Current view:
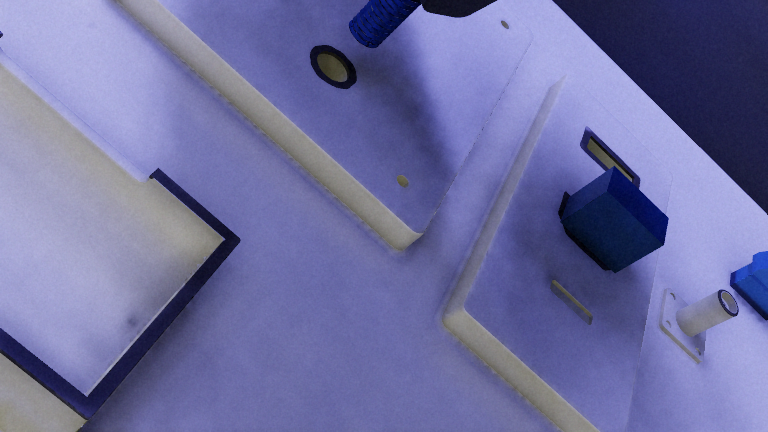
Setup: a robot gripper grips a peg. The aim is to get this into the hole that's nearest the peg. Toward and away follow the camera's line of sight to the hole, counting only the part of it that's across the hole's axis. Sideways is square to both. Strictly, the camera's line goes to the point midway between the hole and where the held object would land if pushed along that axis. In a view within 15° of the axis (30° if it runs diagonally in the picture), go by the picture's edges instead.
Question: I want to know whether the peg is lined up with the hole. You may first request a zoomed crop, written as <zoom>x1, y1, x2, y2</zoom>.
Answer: <zoom>300, 0, 430, 130</zoom>
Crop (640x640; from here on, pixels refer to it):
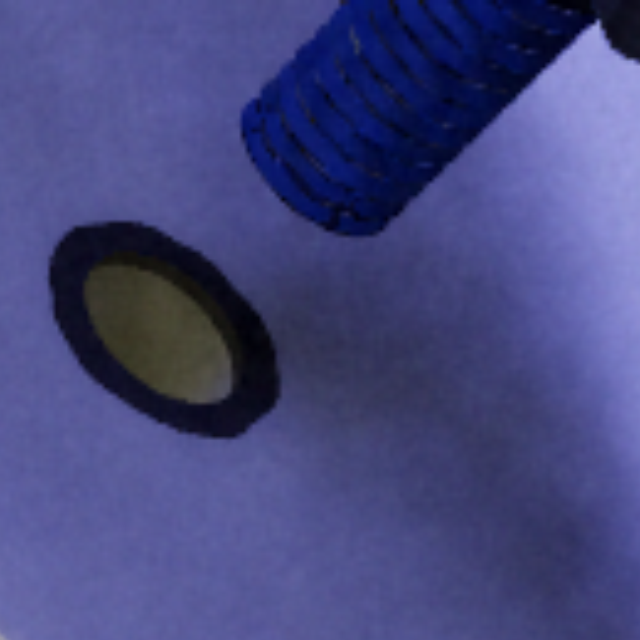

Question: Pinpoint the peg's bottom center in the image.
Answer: [314, 167]

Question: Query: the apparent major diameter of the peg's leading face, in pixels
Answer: 186

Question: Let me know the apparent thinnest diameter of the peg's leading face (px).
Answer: 96

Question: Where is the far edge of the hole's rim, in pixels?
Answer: [200, 285]

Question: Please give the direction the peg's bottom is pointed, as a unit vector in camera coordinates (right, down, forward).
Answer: [-0.62, 0.47, 0.63]

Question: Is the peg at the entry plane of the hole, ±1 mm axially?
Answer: No

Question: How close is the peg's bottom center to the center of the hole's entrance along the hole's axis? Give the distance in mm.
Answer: 13.4 mm

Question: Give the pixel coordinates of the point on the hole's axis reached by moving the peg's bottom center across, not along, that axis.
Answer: [321, 145]

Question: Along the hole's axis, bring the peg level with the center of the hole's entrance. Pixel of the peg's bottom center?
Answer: [157, 349]

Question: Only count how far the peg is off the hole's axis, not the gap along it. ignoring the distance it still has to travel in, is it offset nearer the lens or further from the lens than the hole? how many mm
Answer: nearer the lens, 1.6 mm

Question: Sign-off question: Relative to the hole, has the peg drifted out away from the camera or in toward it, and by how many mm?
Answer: In toward the camera, 1.6 mm
